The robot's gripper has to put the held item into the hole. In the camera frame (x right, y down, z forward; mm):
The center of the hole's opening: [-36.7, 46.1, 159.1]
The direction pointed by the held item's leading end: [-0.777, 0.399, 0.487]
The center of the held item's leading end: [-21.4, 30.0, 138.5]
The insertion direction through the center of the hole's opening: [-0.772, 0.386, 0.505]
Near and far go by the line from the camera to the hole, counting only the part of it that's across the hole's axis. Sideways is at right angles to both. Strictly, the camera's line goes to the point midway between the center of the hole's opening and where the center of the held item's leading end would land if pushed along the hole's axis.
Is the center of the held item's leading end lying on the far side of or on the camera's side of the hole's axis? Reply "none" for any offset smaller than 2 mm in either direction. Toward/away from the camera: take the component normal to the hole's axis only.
camera's side
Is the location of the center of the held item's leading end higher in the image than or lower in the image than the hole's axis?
higher
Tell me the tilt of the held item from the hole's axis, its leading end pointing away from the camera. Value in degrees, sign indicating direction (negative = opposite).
-1
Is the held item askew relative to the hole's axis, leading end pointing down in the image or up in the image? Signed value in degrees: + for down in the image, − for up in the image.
1
